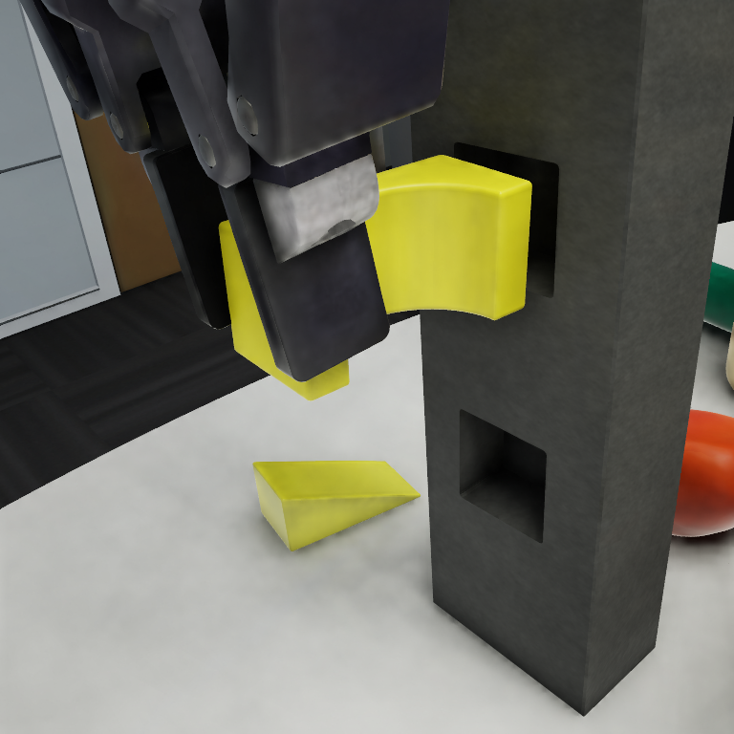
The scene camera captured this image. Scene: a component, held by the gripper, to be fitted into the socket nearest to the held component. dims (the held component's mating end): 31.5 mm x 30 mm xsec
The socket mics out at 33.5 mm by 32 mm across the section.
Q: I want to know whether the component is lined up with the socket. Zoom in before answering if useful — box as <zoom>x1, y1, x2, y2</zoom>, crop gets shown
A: <zoom>290, 160, 550, 420</zoom>
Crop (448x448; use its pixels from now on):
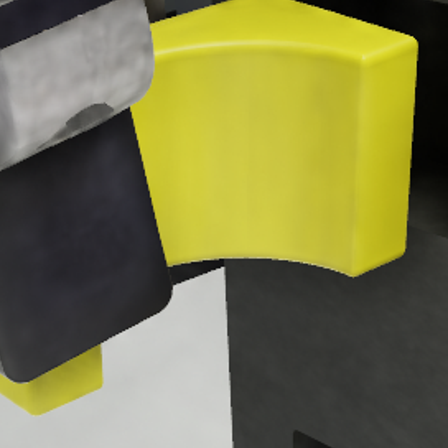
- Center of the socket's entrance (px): (365, 104)
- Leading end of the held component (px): (334, 122)
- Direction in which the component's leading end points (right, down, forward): [0.79, -0.35, 0.51]
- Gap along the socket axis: 6.6 mm
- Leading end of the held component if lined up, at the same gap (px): (333, 119)
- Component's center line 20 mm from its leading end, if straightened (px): (226, 169)
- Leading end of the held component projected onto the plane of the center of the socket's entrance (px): (366, 107)

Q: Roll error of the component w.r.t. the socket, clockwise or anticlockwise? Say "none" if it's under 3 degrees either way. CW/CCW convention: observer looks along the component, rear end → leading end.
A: none

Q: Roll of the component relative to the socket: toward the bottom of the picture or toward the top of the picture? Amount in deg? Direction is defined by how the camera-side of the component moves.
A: 1 degree down

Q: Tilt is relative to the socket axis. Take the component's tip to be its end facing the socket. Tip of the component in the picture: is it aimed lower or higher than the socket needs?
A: lower

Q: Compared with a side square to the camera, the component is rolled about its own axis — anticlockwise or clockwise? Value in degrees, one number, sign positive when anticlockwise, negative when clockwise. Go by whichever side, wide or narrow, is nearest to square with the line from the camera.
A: -31

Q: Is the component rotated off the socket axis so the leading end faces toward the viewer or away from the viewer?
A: Toward

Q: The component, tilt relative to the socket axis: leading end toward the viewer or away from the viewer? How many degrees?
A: 2 degrees toward
